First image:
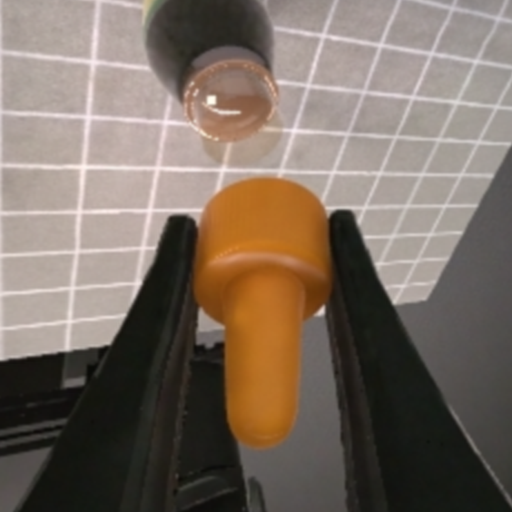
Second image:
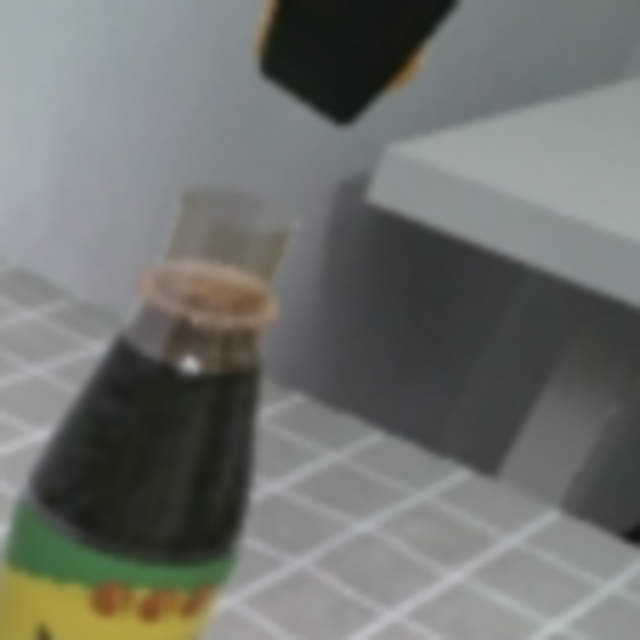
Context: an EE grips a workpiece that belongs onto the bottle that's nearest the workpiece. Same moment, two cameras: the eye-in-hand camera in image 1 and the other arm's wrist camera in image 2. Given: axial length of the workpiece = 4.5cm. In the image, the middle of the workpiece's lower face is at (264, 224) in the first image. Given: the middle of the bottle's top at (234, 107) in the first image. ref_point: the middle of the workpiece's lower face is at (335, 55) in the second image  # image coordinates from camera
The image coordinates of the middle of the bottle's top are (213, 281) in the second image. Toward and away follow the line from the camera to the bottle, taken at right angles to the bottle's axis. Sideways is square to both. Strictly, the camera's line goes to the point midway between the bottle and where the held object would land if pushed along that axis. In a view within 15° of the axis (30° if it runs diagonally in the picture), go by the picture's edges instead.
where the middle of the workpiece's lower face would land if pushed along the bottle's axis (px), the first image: (233, 127)

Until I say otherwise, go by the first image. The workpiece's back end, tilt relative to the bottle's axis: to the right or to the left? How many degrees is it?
left, 14°

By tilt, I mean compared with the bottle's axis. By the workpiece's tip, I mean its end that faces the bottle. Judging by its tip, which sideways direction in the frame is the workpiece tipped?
Right

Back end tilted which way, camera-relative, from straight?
Toward the camera.

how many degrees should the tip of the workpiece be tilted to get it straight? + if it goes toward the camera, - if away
+4°
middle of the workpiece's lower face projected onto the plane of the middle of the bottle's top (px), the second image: (246, 292)
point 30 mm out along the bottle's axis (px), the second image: (269, 124)
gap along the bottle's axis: 43.8 mm
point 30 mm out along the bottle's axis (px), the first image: (254, 164)

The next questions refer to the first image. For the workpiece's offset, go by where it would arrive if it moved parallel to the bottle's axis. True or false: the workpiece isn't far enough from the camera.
False

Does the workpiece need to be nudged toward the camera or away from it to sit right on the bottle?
Toward it

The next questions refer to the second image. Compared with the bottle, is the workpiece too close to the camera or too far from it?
Too close

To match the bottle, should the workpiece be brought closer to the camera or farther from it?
Farther
